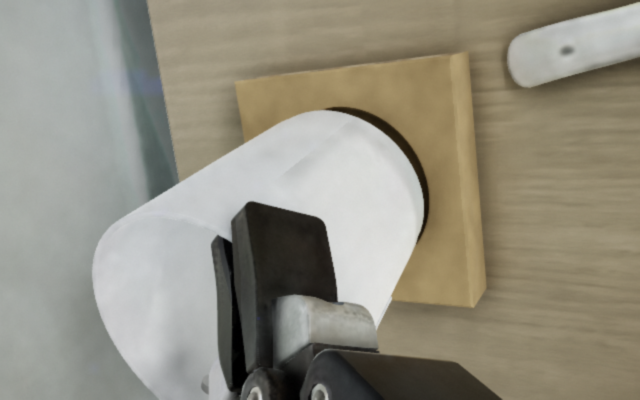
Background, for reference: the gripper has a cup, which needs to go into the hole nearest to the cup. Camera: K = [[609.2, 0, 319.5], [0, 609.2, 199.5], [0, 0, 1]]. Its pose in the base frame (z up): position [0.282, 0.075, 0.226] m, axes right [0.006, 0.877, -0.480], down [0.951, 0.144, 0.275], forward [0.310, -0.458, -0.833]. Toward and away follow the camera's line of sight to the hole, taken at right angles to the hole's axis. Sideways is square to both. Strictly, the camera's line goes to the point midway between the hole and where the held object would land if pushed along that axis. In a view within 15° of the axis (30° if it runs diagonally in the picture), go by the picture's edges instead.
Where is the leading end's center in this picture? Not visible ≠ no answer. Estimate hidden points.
(338, 194)
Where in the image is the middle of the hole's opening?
(347, 191)
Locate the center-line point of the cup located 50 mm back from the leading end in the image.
(269, 267)
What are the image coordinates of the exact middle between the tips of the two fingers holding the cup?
(266, 228)
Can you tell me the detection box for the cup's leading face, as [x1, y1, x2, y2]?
[261, 109, 423, 268]
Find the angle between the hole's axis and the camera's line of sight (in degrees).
31 degrees
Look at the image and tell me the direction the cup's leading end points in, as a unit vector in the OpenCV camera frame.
[0.43, -0.44, 0.78]
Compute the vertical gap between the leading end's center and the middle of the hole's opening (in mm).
19 mm
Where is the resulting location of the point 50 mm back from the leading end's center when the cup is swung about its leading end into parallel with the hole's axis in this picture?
(260, 239)
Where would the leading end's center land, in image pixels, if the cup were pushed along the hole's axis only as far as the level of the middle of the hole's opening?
(360, 180)
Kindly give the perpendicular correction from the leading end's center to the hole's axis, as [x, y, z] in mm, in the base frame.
[5.2, -5.8, 0.0]
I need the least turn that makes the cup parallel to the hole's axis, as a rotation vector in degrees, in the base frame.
[2, -10, 0]
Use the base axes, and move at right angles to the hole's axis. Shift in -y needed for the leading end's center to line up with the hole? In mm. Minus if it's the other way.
6
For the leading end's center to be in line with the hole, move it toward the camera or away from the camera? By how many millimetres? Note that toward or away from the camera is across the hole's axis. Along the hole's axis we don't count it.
Away, 8 mm
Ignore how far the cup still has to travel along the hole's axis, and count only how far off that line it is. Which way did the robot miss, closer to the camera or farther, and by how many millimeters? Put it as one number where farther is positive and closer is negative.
-8 mm
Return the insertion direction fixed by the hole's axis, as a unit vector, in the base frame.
[0.00, 0.00, -1.00]
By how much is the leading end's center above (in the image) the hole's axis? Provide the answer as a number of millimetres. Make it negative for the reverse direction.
1
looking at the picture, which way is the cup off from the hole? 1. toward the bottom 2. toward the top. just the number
2
